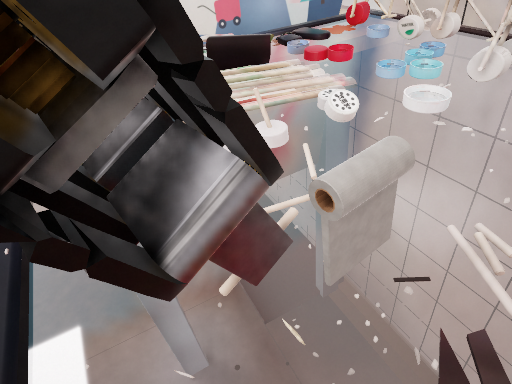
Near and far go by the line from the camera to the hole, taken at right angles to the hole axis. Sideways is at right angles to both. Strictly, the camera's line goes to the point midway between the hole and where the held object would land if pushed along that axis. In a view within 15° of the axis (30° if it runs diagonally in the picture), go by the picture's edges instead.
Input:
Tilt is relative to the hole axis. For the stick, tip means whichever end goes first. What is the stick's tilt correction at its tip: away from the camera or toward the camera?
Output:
The tip needs 21.3° away from the camera.

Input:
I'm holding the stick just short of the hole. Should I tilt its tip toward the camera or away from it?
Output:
Away from the camera.

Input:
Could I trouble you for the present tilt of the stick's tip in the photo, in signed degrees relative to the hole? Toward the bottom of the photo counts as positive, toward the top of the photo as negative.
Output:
-16.3°

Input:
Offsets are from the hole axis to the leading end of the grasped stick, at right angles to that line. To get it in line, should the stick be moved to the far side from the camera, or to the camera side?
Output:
To the camera side, 5.4 mm.

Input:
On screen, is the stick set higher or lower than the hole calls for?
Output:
higher

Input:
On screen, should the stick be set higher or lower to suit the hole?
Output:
lower

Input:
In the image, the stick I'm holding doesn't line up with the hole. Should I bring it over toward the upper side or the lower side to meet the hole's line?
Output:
lower
